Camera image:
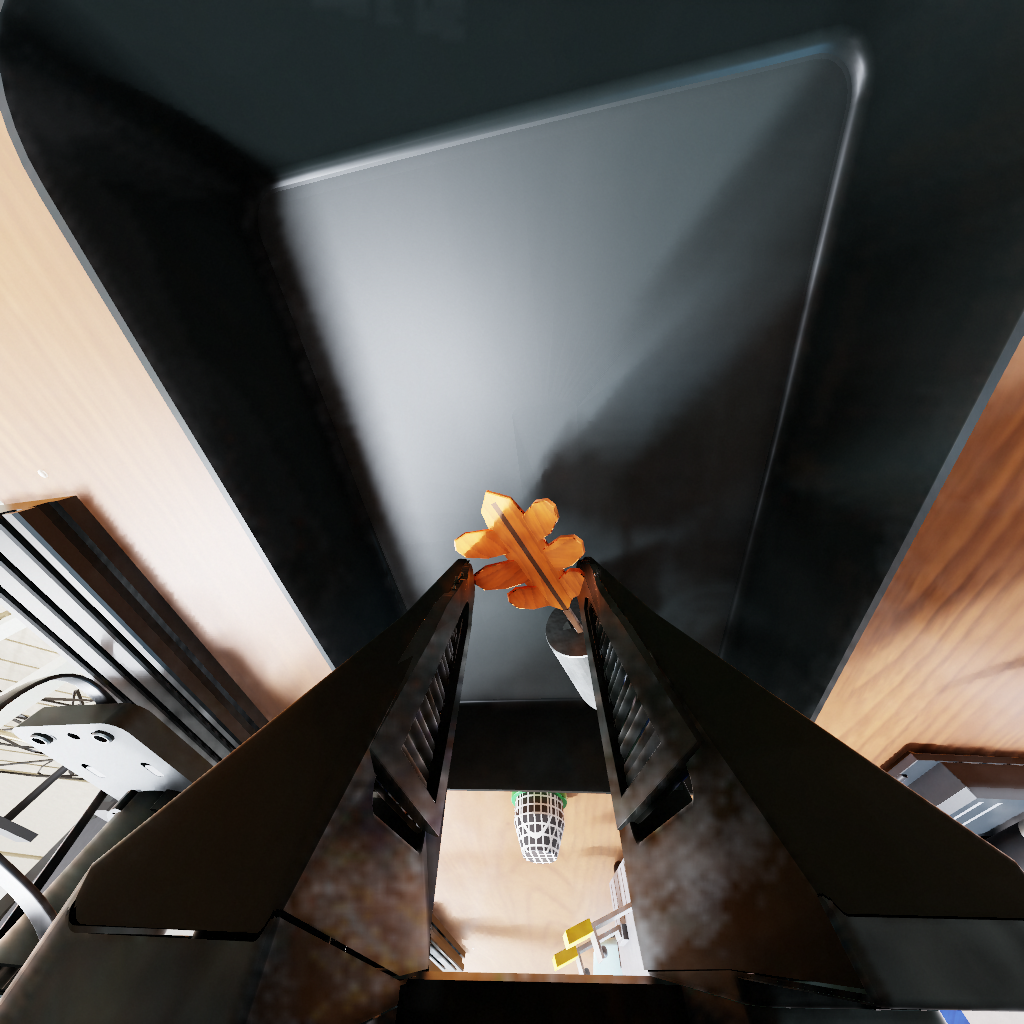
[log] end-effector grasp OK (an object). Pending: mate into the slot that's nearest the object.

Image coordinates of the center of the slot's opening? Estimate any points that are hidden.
[580, 621]
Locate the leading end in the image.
[580, 630]
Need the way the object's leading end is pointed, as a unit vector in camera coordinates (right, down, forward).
[0.50, 0.76, 0.40]
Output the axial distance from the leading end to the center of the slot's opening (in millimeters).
1 mm
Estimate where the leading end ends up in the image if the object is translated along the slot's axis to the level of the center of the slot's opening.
[581, 632]
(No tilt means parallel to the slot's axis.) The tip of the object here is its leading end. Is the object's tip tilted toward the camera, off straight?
No.
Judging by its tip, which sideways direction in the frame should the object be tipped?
Left
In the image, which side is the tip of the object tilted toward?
Right
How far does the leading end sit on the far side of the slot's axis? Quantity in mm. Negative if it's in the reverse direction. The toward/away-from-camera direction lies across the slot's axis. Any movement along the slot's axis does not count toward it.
-5
